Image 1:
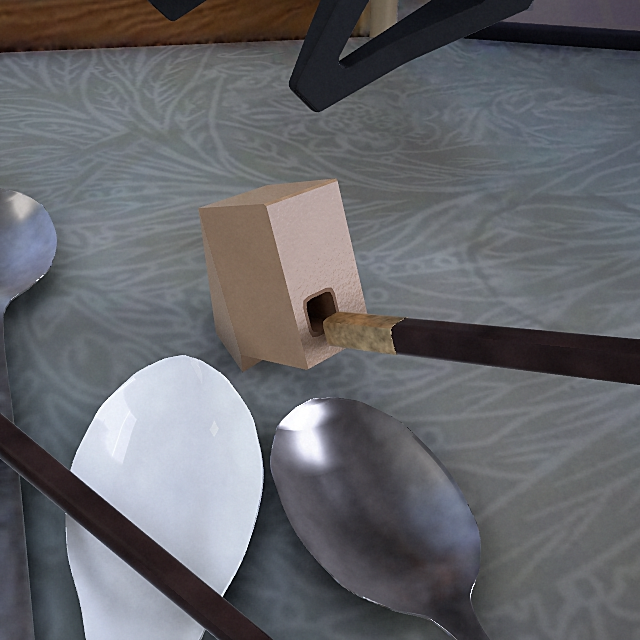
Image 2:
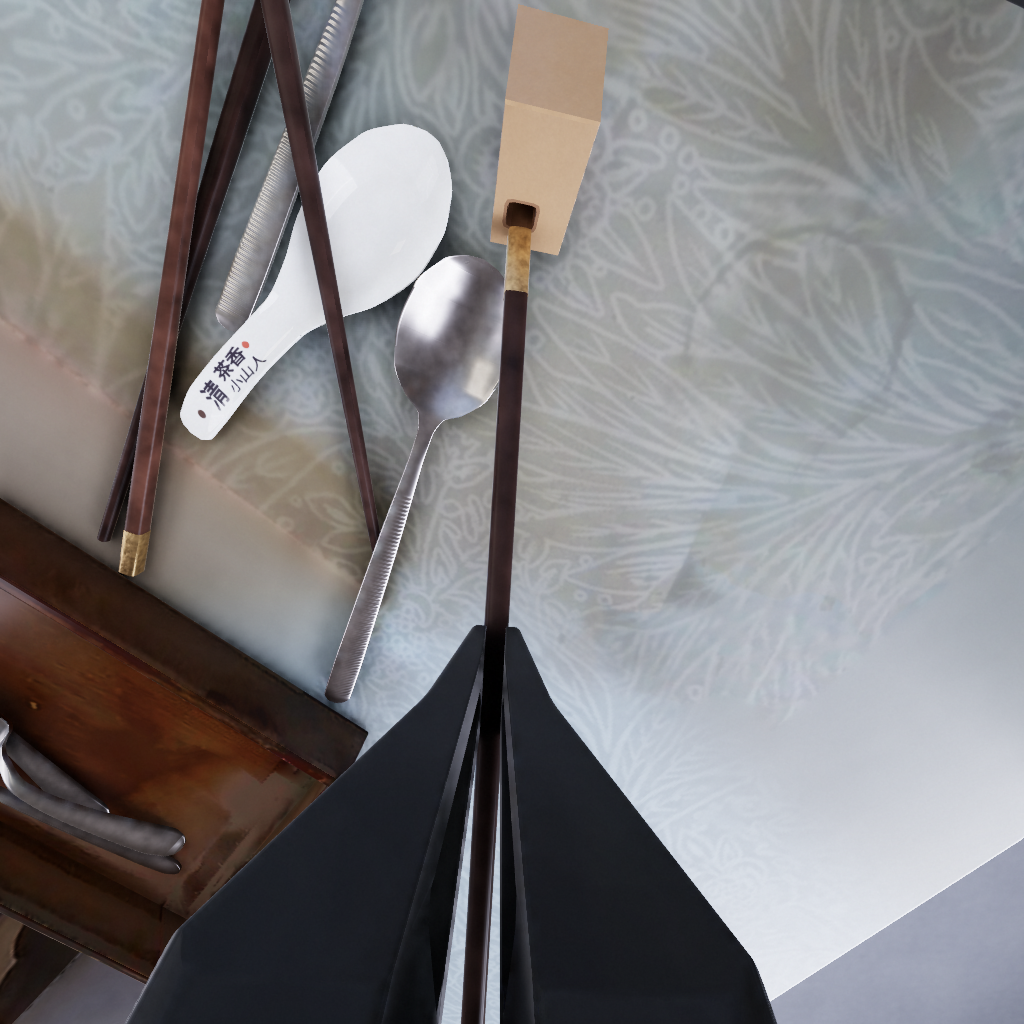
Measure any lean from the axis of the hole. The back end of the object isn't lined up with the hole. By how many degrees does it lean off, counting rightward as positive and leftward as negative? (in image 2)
+3.1°
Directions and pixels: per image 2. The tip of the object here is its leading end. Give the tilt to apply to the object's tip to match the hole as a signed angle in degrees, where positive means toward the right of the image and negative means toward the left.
+3.1°
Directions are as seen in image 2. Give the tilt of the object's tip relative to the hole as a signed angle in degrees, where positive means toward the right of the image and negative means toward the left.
-3.1°
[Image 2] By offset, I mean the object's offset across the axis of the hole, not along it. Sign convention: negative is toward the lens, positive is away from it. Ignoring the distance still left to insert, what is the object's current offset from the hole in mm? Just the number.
4
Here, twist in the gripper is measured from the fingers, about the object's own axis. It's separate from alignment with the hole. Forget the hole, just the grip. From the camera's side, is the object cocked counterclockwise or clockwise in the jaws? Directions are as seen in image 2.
clockwise
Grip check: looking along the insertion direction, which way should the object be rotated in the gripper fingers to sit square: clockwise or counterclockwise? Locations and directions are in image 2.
Counterclockwise
